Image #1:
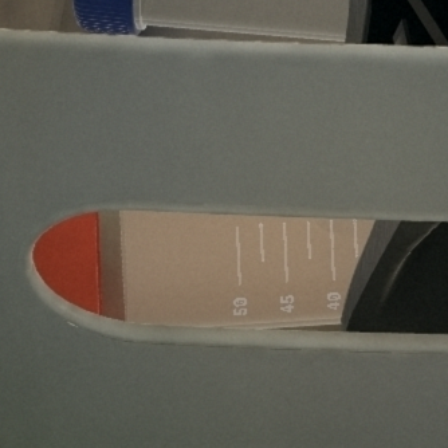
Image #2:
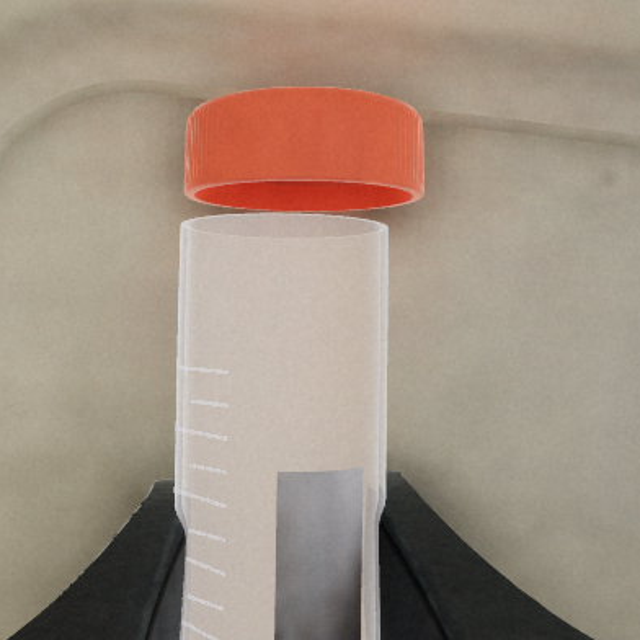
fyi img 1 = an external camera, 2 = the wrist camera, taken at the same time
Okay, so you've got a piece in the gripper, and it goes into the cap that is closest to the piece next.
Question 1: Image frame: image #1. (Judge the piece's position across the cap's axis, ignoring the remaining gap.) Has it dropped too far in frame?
Yes
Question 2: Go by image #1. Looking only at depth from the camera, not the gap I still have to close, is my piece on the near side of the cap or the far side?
It's on the near side.
